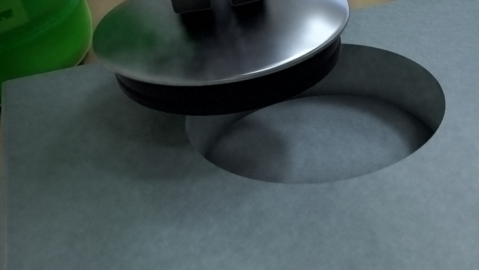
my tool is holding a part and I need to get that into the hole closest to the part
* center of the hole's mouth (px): (315, 104)
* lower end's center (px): (230, 57)
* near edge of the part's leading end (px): (234, 114)
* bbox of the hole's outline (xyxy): [186, 43, 444, 183]
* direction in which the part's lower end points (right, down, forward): [0.06, 0.75, 0.66]
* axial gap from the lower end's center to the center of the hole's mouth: 9.5 mm
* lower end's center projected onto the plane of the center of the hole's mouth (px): (238, 97)
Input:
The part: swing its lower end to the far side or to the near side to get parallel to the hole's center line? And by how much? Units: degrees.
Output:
1.0° to the far side
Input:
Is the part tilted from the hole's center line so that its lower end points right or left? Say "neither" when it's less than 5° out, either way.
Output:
neither
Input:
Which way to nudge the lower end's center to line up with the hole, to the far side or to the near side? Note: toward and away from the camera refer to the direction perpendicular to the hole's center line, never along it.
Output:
near side
